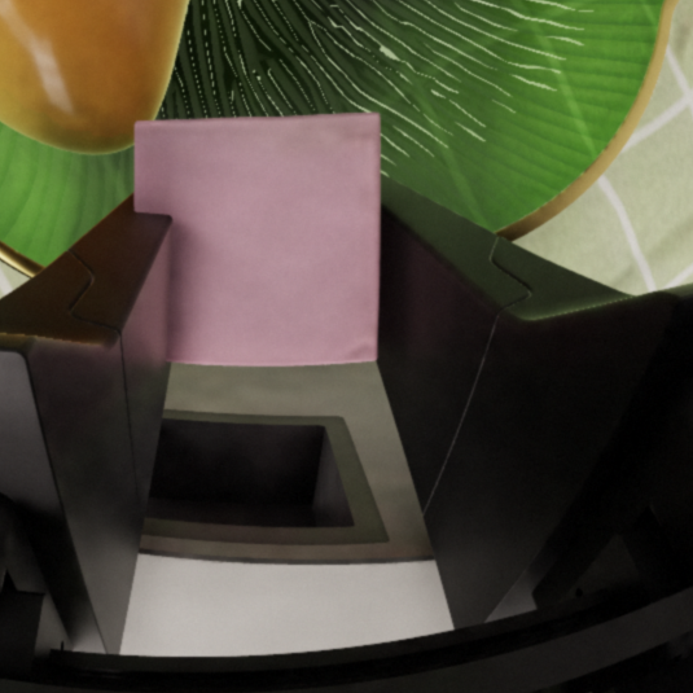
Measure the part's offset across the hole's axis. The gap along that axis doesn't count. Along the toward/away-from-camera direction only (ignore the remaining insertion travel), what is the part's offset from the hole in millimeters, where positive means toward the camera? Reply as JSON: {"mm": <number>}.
{"mm": -2.5}
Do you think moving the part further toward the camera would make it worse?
No
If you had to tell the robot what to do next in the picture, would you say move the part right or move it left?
I'd say move it left.
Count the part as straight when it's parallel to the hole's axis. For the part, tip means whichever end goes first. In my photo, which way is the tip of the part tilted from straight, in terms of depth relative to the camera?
Toward the camera
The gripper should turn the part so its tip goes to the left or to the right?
So the tip goes to the left.
